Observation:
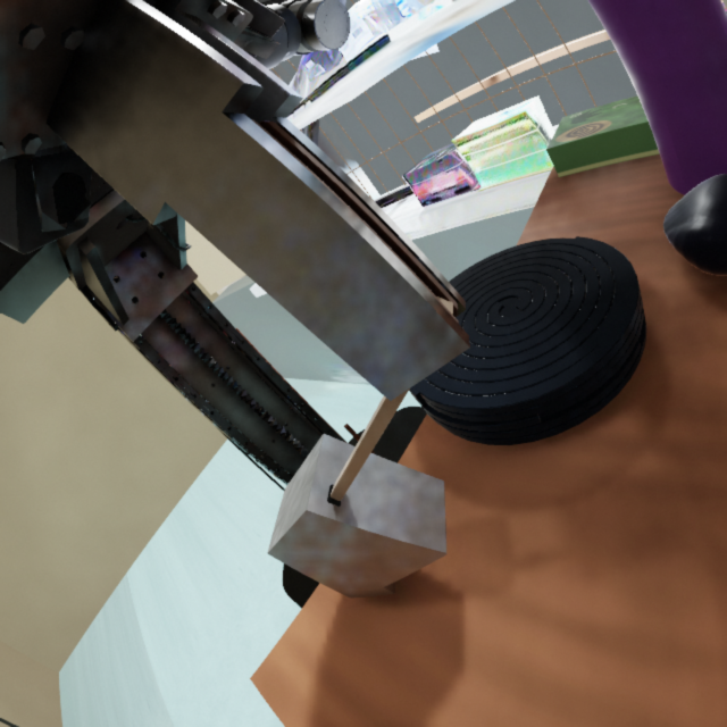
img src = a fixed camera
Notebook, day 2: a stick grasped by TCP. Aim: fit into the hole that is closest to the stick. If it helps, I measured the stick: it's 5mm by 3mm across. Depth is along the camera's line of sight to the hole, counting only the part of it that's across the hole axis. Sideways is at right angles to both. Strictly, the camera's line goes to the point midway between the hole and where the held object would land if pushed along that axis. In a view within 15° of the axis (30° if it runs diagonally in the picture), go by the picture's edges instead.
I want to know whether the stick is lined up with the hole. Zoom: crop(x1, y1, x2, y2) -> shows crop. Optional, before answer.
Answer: crop(310, 400, 430, 520)
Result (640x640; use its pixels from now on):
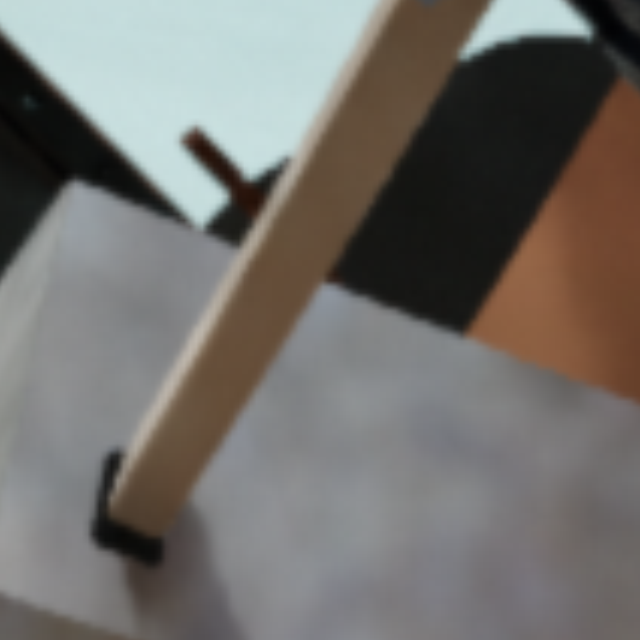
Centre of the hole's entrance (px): (133, 506)
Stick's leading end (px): (147, 488)
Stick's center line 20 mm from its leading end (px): (295, 239)
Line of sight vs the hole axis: 36°
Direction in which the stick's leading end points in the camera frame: [-0.35, 0.75, 0.57]
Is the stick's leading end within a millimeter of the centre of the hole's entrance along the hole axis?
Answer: Yes
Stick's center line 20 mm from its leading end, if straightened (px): (347, 270)
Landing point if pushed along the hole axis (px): (142, 493)
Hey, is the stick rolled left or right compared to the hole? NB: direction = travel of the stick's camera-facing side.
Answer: Left
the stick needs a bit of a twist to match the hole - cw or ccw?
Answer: ccw
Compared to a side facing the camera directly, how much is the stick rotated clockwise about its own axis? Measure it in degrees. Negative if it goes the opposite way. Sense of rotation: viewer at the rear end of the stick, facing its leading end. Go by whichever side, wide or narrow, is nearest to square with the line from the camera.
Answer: -9
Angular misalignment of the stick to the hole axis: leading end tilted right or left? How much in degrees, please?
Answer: 7° right
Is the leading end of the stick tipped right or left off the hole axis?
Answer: Right
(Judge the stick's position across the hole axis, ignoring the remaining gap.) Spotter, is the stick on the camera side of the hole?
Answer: No
